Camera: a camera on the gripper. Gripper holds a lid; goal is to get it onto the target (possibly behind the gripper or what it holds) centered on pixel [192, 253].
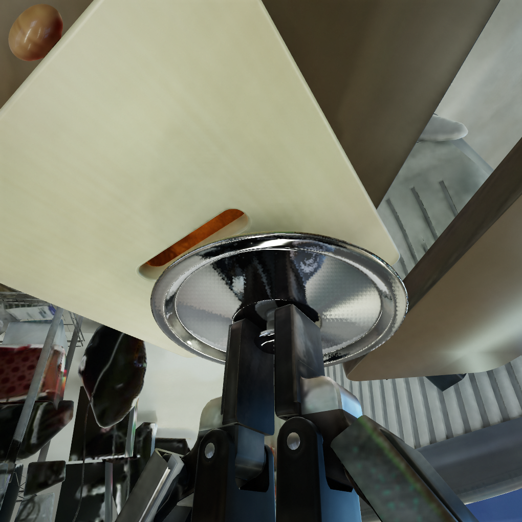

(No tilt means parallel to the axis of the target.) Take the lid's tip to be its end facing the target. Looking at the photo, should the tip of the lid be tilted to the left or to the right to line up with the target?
To the left.
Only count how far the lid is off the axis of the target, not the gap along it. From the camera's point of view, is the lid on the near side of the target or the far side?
The far side.
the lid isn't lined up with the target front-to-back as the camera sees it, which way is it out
back, away from the camera
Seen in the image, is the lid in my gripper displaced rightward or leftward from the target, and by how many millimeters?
Rightward, 29.2 mm
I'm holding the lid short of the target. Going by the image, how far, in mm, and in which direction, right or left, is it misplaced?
29.2 mm, right
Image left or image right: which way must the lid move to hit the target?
Image left
